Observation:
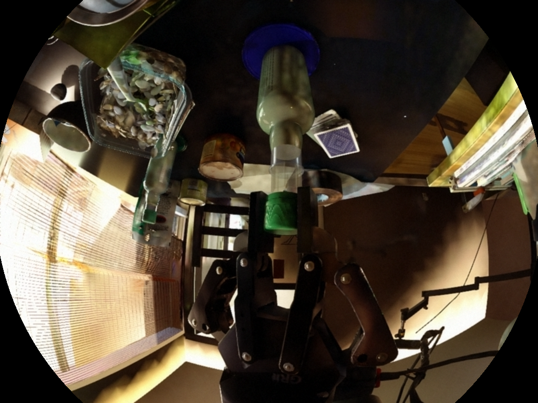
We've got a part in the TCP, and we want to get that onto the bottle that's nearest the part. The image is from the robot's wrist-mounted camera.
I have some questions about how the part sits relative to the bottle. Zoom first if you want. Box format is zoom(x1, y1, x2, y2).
zoom(230, 150, 330, 250)
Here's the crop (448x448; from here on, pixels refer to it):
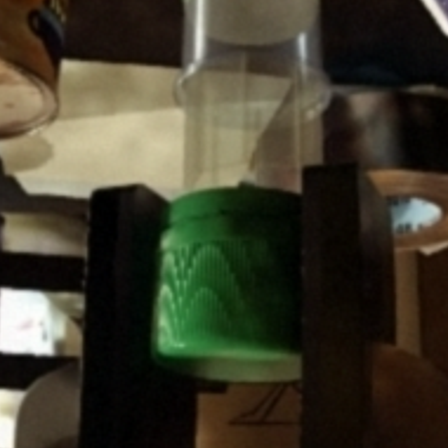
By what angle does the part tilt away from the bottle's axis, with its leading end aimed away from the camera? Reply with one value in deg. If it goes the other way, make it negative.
3
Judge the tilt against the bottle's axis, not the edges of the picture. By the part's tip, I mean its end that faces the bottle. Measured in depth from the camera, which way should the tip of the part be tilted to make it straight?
Toward the camera
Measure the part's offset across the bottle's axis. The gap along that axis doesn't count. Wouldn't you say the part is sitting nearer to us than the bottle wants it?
Yes
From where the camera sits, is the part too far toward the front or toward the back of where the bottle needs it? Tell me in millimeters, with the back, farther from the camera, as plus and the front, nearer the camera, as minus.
-3 mm
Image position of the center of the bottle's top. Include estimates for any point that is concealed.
(252, 186)
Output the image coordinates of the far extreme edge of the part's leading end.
(249, 248)
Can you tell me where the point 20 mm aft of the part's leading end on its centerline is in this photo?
(243, 359)
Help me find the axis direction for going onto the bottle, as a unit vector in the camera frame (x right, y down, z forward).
[0.03, -0.95, 0.30]
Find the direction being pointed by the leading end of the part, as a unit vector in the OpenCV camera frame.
[0.06, -0.94, 0.34]
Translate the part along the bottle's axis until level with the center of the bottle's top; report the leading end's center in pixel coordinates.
(249, 179)
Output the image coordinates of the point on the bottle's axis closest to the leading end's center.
(252, 226)
